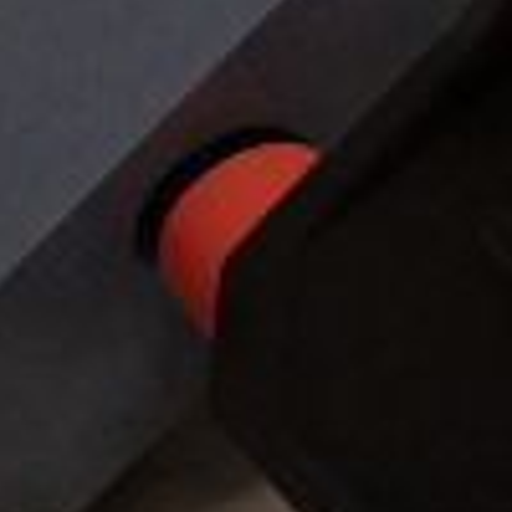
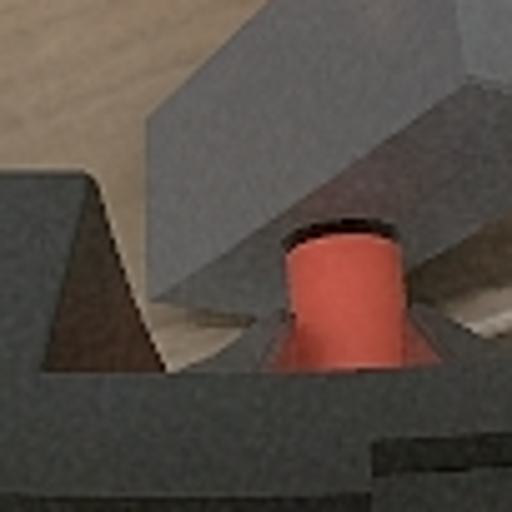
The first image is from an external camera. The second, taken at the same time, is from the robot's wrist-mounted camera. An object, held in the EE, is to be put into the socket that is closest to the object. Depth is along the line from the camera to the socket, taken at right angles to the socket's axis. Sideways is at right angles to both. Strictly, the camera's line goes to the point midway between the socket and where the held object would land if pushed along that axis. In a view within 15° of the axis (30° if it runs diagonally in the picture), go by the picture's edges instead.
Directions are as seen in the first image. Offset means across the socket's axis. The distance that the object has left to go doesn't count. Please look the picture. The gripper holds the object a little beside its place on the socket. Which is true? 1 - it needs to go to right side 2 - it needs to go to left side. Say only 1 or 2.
2
